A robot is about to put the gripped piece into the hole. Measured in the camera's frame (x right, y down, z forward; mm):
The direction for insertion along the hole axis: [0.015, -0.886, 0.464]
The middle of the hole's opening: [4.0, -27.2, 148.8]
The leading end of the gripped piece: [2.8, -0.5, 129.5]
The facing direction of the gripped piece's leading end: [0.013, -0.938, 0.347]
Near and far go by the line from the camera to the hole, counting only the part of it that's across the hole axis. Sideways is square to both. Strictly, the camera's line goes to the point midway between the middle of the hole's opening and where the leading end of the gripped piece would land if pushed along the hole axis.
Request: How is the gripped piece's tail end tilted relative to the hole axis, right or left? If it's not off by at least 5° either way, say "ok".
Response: ok

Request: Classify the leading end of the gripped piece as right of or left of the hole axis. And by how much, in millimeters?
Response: left, 0.6 mm

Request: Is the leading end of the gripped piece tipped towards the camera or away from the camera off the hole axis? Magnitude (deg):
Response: towards, 7°

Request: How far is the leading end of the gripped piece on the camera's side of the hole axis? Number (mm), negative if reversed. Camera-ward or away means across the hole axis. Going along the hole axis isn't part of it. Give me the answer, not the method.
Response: 4.7
